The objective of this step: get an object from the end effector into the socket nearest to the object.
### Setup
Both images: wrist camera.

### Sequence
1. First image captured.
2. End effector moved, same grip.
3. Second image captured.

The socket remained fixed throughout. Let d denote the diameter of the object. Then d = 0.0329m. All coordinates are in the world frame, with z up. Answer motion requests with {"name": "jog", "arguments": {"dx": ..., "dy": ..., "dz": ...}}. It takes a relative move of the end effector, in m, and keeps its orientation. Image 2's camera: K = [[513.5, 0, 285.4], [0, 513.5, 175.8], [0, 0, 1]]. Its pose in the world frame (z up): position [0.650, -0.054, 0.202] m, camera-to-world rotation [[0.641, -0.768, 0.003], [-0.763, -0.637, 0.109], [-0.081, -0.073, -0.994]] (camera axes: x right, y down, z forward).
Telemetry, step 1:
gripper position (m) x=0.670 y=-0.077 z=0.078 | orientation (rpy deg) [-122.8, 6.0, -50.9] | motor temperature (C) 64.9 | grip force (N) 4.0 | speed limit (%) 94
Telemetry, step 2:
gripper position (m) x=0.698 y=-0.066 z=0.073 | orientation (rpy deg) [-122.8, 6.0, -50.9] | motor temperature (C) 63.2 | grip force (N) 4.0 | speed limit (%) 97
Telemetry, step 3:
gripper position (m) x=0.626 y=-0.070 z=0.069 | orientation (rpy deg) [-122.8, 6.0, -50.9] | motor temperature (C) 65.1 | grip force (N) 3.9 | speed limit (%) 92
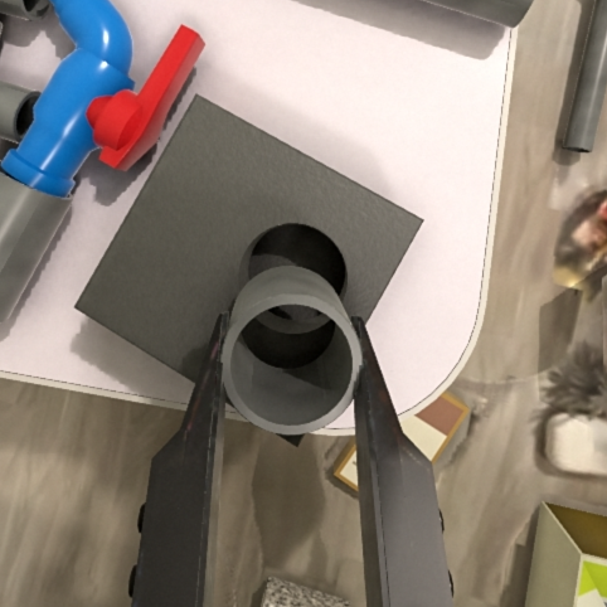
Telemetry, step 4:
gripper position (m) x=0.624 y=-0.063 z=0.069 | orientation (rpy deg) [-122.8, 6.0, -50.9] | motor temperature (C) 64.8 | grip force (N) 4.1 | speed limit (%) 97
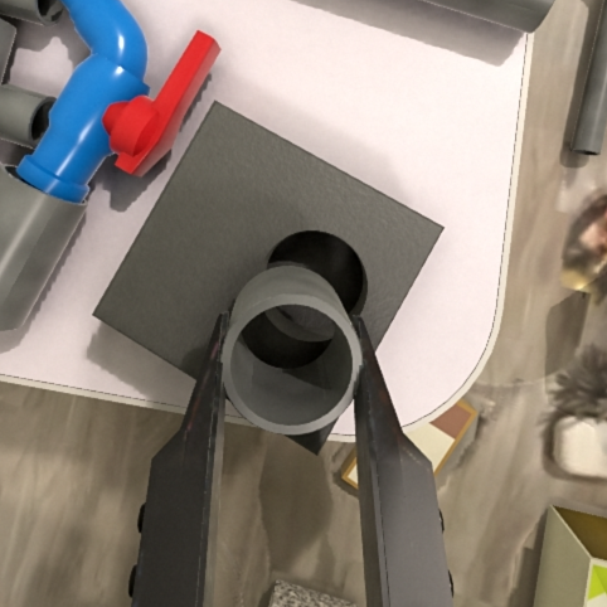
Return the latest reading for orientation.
[-122.8, 6.0, -50.9]

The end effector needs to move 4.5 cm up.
{"name": "jog", "arguments": {"dx": 0.000, "dy": 0.000, "dz": 0.045}}

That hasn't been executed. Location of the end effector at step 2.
x=0.698 y=-0.066 z=0.073

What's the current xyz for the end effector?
x=0.624 y=-0.063 z=0.069
